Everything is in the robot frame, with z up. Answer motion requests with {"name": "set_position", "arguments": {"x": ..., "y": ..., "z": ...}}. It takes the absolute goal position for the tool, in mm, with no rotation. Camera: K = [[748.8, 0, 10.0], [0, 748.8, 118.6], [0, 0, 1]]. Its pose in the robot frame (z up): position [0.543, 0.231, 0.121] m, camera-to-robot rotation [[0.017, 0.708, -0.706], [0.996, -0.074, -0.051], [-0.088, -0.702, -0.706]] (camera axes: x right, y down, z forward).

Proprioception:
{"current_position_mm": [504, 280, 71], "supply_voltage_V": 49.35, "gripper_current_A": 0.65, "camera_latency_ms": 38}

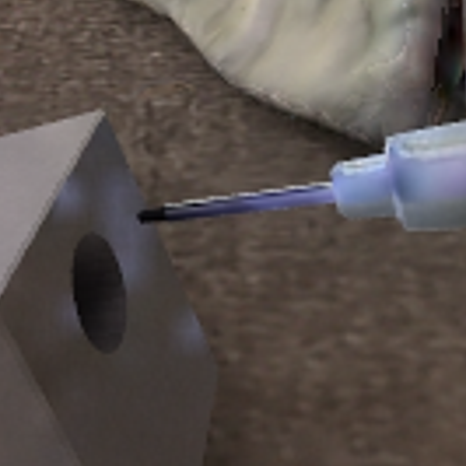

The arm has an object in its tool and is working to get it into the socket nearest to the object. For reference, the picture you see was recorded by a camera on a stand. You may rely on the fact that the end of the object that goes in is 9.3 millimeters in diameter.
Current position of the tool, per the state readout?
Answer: [504, 280, 71]
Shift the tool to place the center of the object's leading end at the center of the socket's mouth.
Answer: {"name": "set_position", "arguments": {"x": 509, "y": 276, "z": 65}}
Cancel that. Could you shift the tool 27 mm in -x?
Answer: {"name": "set_position", "arguments": {"x": 477, "y": 280, "z": 71}}
